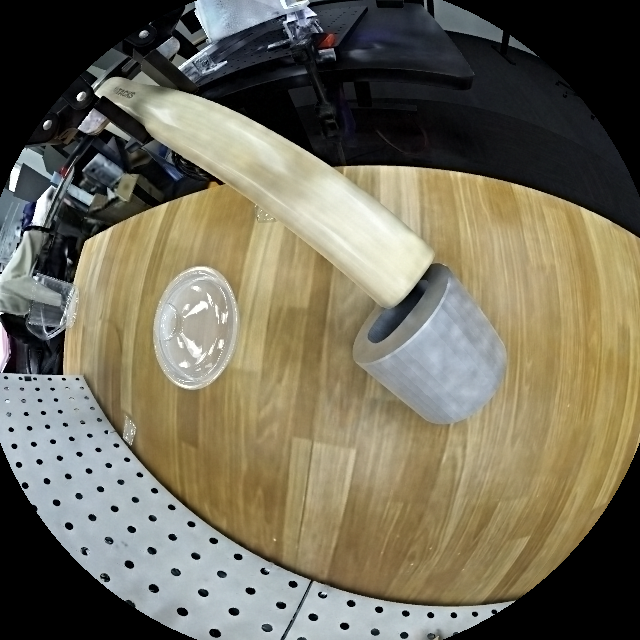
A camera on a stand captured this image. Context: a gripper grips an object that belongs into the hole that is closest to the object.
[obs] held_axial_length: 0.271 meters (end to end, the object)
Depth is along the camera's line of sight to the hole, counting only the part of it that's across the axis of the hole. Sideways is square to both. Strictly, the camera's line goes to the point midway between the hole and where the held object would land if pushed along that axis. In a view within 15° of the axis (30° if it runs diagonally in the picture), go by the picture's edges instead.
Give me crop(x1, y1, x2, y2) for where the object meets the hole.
crop(180, 60, 560, 440)
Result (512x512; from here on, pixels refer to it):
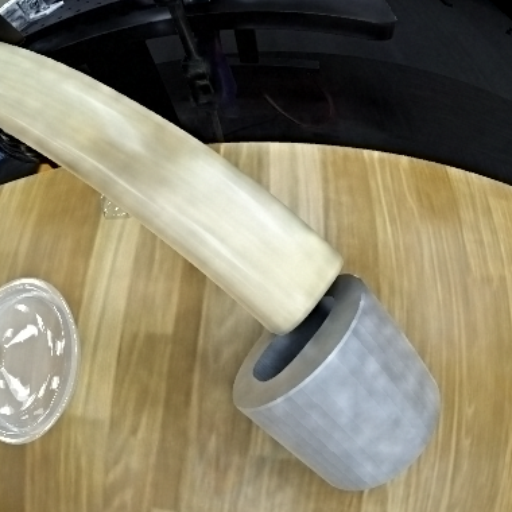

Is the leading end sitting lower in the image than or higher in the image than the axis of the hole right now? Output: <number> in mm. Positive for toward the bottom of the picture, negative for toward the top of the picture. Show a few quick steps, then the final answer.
Leading end at (310, 297), hole at (292, 336)
Gap along the axis ≈ 2.2 mm
Pushed straight in, it lands at (315, 303)
Its miss has a component of 39.9 px toward the top of the picture
Scale that way ≈ 3.83 px/mm
Offset = 39.9 / 3.83 = 10.4 mm
Answer: -10.4

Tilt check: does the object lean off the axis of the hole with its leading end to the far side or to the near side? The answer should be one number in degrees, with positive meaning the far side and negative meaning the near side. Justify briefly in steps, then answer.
Leading end at (310, 297)
50 mm back along its center line: (162, 176)
If it were straight, that would be at (164, 168)
The difference has a component of 2.6 px to the far side
At about 1.07 px/mm, that's 2.6 / 1.07 = 2.4 mm
Its rear end leans asin(2.4 / 50) = 3° that way, so its leading end points to the near side
Answer: -3

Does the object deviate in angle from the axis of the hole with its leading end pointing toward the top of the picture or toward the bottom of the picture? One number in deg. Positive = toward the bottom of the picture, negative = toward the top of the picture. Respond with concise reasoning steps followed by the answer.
Leading end at (310, 297)
50 mm back along its center line: (162, 176)
If it were straight, that would be at (164, 168)
The difference has a component of 7.1 px toward the bottom of the picture
At about 3.81 px/mm, that's 7.1 / 3.81 = 1.9 mm
Its rear end leans asin(1.9 / 50) = 2° that way, so its leading end points toward the top of the picture
Answer: -2
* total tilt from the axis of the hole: 4°
